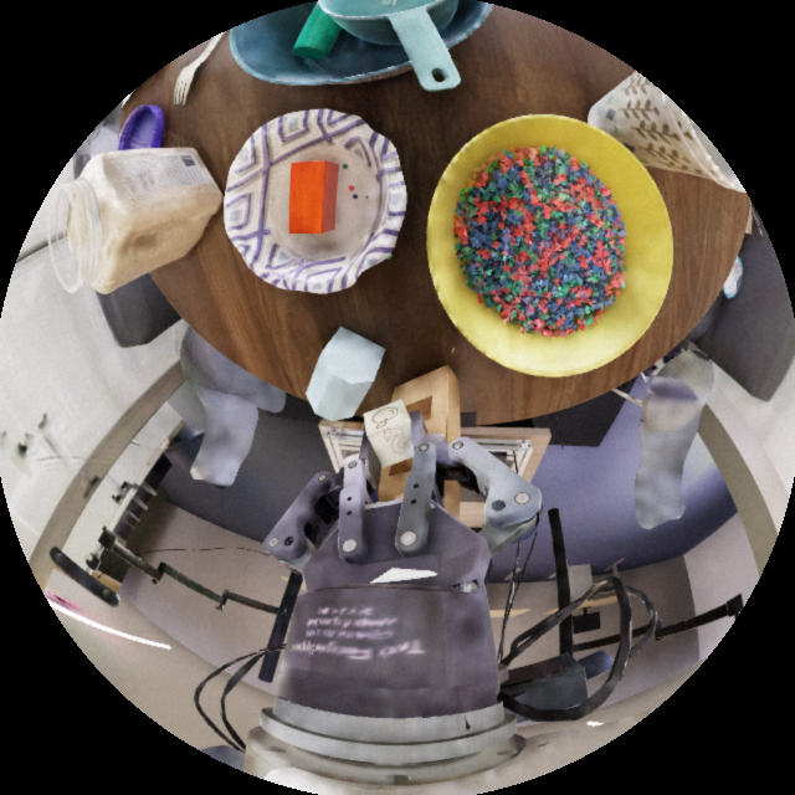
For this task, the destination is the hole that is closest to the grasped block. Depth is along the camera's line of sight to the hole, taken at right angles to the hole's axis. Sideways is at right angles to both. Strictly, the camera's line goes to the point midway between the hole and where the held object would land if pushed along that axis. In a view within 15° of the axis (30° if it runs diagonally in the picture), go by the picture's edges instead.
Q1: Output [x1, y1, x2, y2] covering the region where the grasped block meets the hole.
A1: [330, 390, 460, 520]
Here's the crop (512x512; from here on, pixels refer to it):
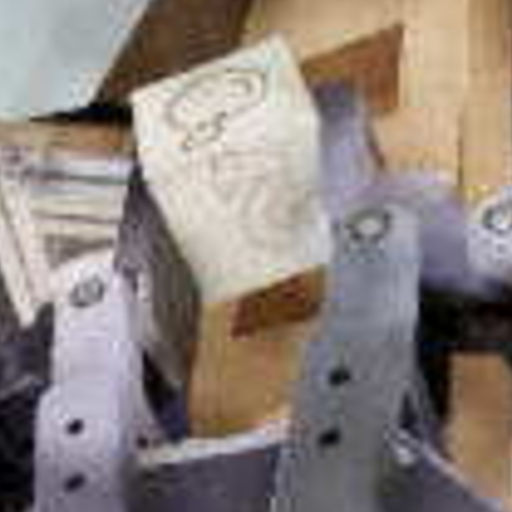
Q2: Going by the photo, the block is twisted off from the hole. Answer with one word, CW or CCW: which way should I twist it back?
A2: CW
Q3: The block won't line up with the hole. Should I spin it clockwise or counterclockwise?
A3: Spin it 23° clockwise.
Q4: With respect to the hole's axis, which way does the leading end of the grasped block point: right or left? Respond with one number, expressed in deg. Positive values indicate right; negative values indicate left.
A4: -15
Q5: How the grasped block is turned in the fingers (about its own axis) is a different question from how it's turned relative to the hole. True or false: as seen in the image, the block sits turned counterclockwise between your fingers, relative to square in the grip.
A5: True
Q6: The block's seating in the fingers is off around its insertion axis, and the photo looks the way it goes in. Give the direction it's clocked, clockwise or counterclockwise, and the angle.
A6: counterclockwise, 11°
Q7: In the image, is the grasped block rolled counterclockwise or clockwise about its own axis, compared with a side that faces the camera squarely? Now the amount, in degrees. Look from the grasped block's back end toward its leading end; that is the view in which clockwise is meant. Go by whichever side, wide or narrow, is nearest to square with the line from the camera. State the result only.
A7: clockwise, 4 degrees
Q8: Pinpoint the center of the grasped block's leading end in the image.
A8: [272, 230]
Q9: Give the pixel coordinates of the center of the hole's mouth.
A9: [311, 256]
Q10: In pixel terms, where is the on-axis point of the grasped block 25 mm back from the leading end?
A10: [226, 123]
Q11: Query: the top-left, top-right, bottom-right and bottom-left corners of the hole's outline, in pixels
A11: [256, 217], [390, 174], [376, 302], [230, 339]
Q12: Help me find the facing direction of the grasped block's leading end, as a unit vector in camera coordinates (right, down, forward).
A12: [0.32, 0.83, 0.46]
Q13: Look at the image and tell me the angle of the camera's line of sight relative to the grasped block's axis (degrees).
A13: 53 degrees
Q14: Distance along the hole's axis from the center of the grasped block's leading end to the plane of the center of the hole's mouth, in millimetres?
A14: 11.7 mm
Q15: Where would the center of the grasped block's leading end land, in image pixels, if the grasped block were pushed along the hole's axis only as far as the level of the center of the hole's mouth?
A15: [305, 266]
